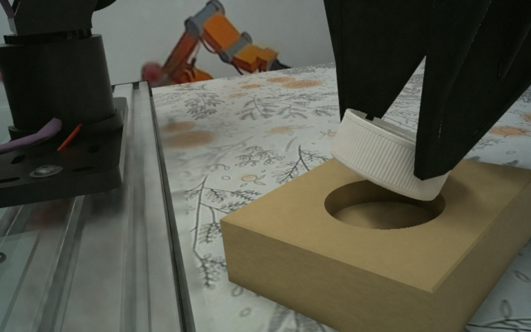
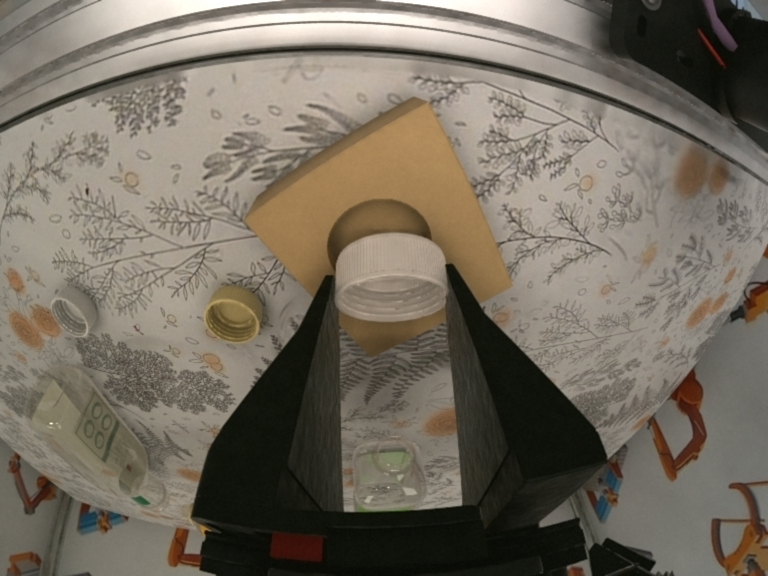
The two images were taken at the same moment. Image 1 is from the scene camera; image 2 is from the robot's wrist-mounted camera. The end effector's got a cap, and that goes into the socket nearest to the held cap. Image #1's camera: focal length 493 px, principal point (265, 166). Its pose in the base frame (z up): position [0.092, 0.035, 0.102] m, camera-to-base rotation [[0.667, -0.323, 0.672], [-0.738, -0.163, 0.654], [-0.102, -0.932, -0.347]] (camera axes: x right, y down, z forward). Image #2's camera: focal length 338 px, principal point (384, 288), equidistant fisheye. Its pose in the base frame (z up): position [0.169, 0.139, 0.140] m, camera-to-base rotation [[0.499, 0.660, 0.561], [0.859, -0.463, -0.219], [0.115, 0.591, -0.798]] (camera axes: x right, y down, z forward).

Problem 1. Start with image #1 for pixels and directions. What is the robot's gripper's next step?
Tilt the cap's back end 26° left and 11° toward the camera, pivoting on its leading end. Shift the cap 0.7 mm right and 2.9 mm toward the camera. Then guide it straight in.
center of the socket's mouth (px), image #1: (383, 201)
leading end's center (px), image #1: (380, 175)
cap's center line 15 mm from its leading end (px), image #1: (399, 136)
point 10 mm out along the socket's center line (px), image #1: (382, 174)
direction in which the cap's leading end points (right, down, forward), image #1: [-0.37, 0.89, 0.25]
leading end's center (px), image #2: (390, 261)
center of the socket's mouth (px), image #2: (380, 248)
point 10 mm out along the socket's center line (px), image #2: (383, 261)
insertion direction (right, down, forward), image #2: [-0.12, -0.59, 0.80]
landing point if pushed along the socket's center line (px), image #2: (387, 249)
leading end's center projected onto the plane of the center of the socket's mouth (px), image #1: (381, 197)
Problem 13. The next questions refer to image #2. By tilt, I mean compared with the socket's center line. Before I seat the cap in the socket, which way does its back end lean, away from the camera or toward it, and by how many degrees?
Away from the camera, by 27 degrees.
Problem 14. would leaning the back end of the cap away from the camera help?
no
